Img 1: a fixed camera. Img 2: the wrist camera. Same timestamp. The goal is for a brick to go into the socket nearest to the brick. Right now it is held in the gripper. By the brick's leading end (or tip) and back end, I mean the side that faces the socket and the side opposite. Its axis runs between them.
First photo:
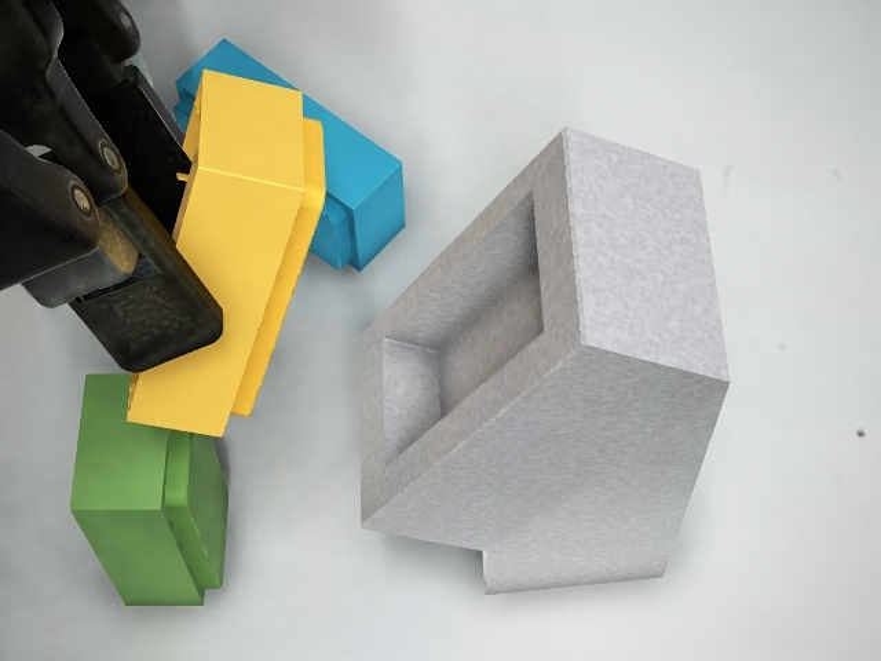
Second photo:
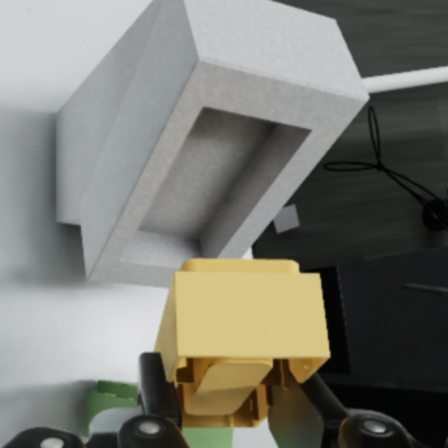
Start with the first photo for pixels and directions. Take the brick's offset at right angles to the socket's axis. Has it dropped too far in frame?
No
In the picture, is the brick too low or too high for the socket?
It's too high in the picture.
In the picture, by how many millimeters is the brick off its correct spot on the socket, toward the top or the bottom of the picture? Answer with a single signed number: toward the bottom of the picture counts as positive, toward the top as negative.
-4 mm
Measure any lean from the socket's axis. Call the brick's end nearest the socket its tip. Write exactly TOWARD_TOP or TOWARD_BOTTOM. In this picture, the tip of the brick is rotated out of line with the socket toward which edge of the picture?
TOWARD_TOP
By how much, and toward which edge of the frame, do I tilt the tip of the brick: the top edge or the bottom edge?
3° toward the bottom edge
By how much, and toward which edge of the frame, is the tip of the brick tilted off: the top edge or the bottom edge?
3° toward the top edge
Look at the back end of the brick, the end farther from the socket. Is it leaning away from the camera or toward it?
Away
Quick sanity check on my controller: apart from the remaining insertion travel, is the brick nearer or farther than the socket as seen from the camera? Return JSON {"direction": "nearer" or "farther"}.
{"direction": "farther"}
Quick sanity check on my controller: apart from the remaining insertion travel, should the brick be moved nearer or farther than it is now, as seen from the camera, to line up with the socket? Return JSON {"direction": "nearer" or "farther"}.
{"direction": "nearer"}
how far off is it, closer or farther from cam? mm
farther, 2 mm
